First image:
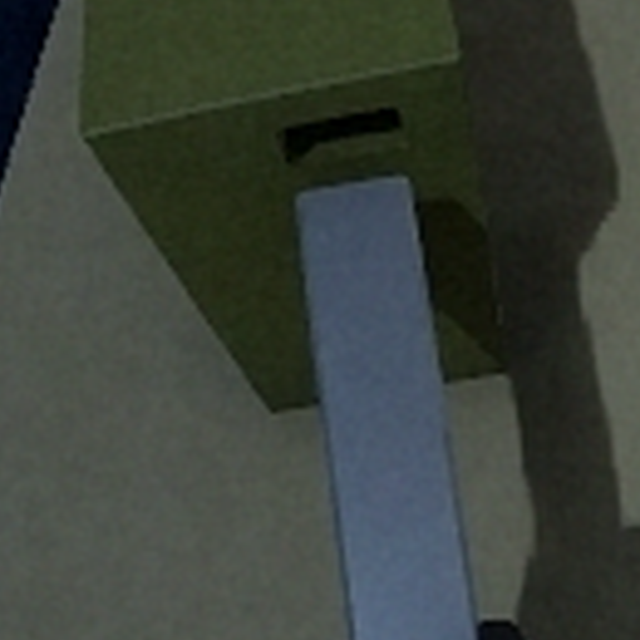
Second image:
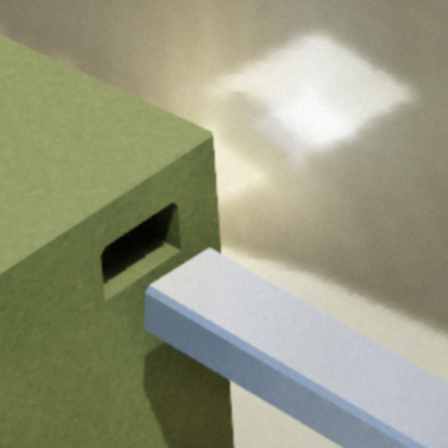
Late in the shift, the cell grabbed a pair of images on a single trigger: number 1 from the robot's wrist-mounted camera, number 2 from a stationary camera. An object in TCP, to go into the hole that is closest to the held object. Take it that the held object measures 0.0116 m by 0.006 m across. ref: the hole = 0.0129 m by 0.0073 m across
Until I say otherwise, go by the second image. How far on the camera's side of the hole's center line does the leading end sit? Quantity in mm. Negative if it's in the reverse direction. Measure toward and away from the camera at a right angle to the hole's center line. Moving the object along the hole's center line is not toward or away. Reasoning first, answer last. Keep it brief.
The second image: leading end at (178, 286), hole at (141, 250)
The first image: leading end at (354, 197), hole at (341, 138)
Let g be the gap along the axis, d the offset away from the second image's camera, and s the offset downward in the second image
s ≈ 1.8 mm
In the second image it looks 5.8 mm out along the axis: 0.81 g + 0.59 d = 5.8
In the first image it looks 0.5 mm across the axis (right is positive): 0.77 d - 0.63 s = 0.5
Solving: g = 5.6 mm, d = 2.1 mm
=> -2.1

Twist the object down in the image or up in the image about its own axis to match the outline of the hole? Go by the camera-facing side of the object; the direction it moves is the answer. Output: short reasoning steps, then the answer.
Across its leading end, its midline runs from (144, 308) to (212, 265)
Matched to the hole, that would run from (144, 310) to (212, 263)
So it's rolled about 3° up in the image
=> Down

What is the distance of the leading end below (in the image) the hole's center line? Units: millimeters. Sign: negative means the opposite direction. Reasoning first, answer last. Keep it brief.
Leading end at (178, 286), hole at (141, 250)
Gap along the axis ≈ 5.6 mm
Pushed straight in, it lands at (143, 269)
Its miss has a component of 15.9 px down in the image
Scale that way ≈ 8.6 px/mm
Offset = 15.9 / 8.6 = 1.8 mm
=> 1.8

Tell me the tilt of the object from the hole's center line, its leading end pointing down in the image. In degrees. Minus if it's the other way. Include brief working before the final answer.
Leading end at (178, 286)
30 mm back along its center line: (377, 402)
If it were straight, that would be at (377, 386)
The difference has a component of 14.7 px down in the image
At about 9.04 px/mm, that's 14.7 / 9.04 = 1.6 mm
Its back end leans asin(1.6 / 30) = 3° that way, so its leading end points up in the image
=> -3

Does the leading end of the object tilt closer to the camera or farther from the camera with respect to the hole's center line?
Closer
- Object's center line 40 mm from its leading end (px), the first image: (409, 587)
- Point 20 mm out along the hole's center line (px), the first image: (363, 310)
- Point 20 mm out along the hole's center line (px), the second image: (269, 313)
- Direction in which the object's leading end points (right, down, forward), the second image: [-0.71, -0.44, 0.55]
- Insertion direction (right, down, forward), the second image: [-0.70, -0.38, 0.61]
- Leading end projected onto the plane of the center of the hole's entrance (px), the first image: (348, 152)

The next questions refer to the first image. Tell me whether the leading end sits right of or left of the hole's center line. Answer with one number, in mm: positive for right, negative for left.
0.5

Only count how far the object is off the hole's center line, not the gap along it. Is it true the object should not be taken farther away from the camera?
Yes

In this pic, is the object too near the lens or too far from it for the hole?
Too far
